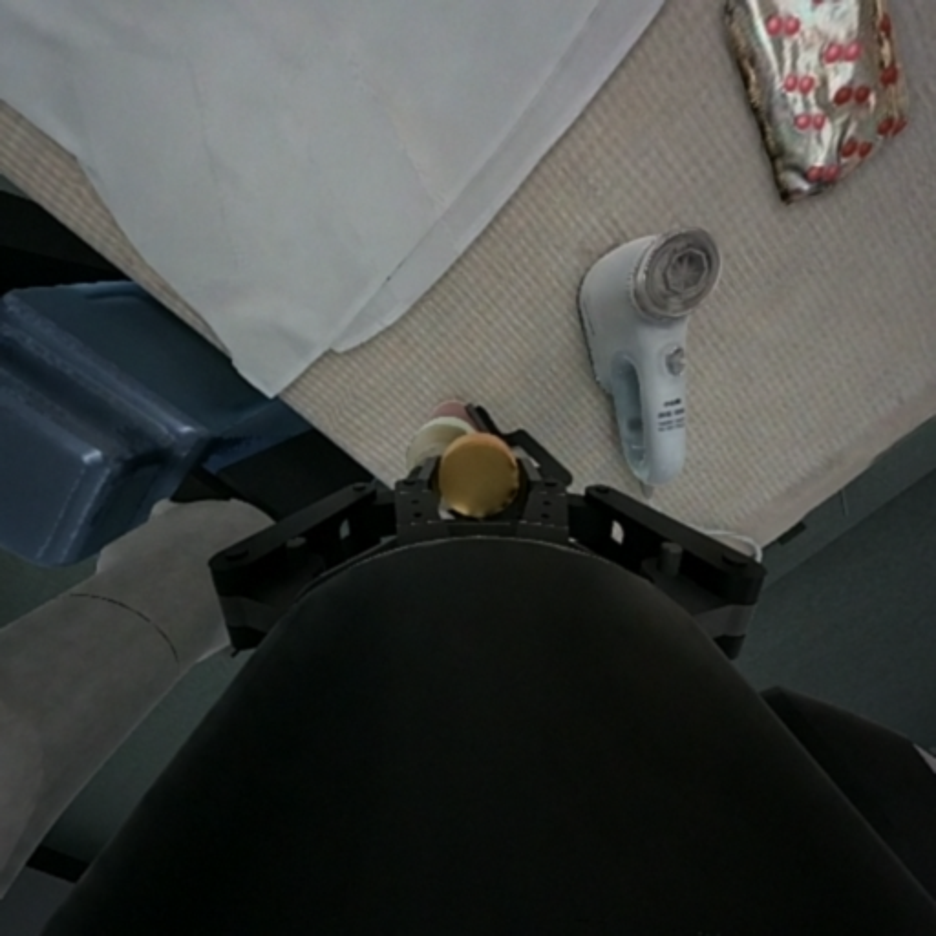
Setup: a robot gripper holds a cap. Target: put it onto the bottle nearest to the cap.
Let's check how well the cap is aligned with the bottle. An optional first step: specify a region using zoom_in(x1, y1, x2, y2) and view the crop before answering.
zoom_in(330, 400, 540, 610)
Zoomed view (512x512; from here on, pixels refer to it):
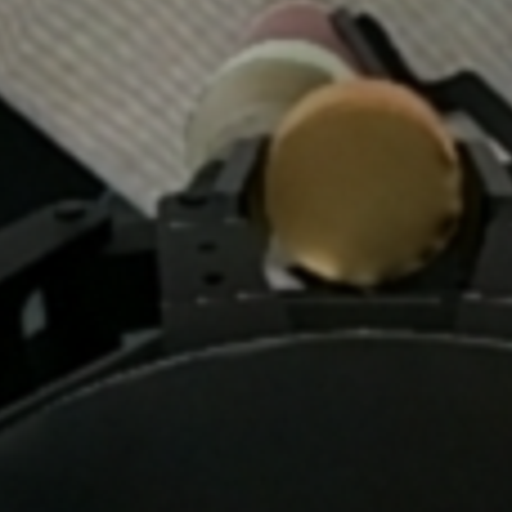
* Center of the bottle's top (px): (266, 204)
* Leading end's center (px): (362, 167)
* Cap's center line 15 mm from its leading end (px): (363, 190)
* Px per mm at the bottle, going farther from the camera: 3.9

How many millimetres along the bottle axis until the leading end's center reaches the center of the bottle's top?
Can't tell exactly at this size: roughly 0 to 20 mm. A closer look would settle it.
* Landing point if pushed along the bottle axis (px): (361, 158)
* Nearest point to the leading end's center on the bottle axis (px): (263, 215)

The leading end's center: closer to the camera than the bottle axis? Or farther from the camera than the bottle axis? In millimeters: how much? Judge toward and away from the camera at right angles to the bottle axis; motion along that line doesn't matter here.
Closer, 14.6 mm

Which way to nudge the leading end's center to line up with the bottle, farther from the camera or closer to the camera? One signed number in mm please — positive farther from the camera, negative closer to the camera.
14.6

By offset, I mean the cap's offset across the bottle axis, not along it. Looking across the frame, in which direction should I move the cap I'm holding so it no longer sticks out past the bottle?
To the left.

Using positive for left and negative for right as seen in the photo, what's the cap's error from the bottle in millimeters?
-20.3 mm
